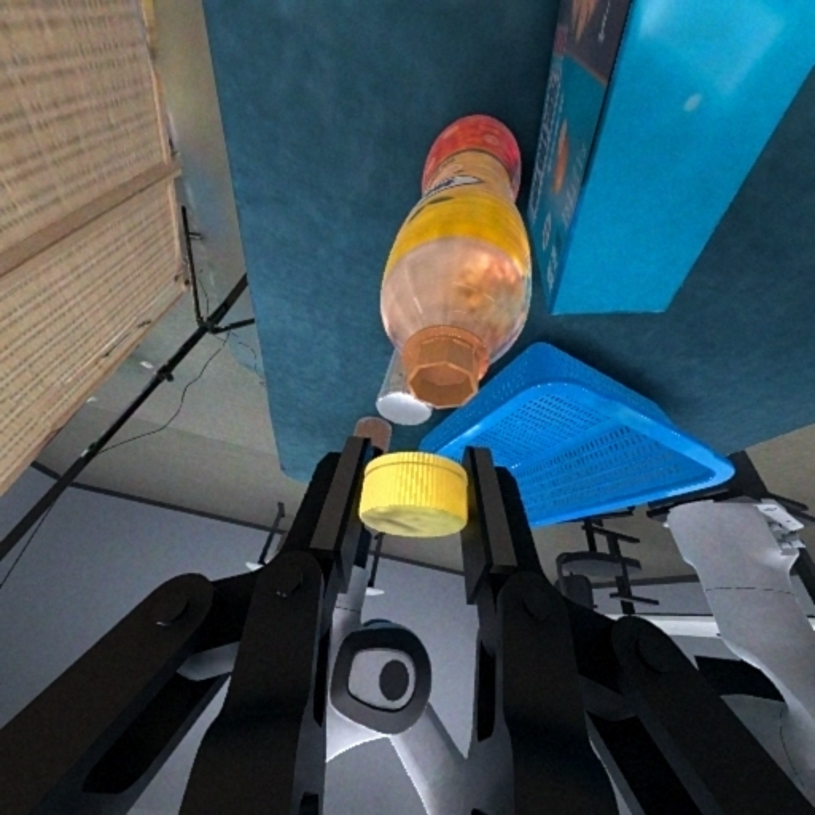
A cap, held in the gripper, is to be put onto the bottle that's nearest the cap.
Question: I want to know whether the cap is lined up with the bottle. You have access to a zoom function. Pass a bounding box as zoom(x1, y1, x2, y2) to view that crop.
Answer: zoom(270, 370, 500, 600)
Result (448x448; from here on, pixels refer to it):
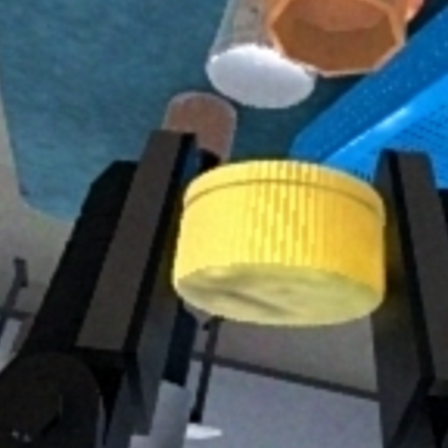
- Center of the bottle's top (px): (333, 35)
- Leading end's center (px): (283, 206)
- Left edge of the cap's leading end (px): (185, 200)
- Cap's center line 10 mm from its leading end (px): (279, 271)
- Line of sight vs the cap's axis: 66.1 degrees
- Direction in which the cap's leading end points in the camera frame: [0.07, -0.80, 0.59]
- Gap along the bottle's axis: 0.031 m
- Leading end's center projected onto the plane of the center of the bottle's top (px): (306, 53)
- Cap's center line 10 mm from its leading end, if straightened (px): (274, 270)
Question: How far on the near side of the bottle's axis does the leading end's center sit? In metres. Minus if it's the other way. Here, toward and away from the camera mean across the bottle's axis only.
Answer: -0.006
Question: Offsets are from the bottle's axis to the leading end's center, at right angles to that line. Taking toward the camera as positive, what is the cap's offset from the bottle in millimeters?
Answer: -6 mm
